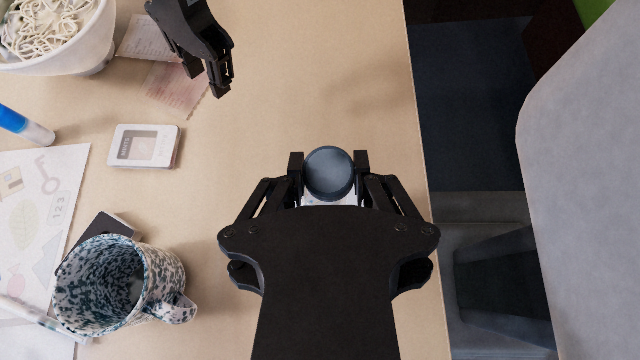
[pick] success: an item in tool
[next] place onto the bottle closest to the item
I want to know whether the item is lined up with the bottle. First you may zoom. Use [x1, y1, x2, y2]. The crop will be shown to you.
[290, 140, 390, 240]
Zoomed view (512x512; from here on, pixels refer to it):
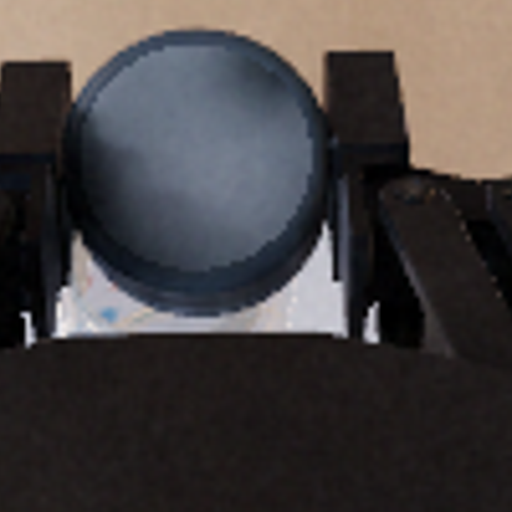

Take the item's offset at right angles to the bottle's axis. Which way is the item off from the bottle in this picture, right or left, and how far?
Right, 5.5 mm

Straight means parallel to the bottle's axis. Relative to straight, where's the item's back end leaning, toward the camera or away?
It's leaning toward the camera.

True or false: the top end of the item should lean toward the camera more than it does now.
False

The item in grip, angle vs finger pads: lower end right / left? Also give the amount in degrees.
0 deg

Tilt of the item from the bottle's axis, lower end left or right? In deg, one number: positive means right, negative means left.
1

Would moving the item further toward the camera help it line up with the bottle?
Yes

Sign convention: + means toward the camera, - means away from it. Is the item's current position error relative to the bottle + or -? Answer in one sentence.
The error is -.
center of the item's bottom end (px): [200, 190]
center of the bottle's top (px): [163, 250]
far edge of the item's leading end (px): [181, 68]
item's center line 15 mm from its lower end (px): [195, 161]
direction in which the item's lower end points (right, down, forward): [0.07, 0.21, 0.98]
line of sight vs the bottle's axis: 17 deg
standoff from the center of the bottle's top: 0.0062 m
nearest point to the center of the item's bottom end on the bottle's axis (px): [160, 235]
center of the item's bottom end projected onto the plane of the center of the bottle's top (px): [202, 206]
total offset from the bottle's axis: 0.0073 m
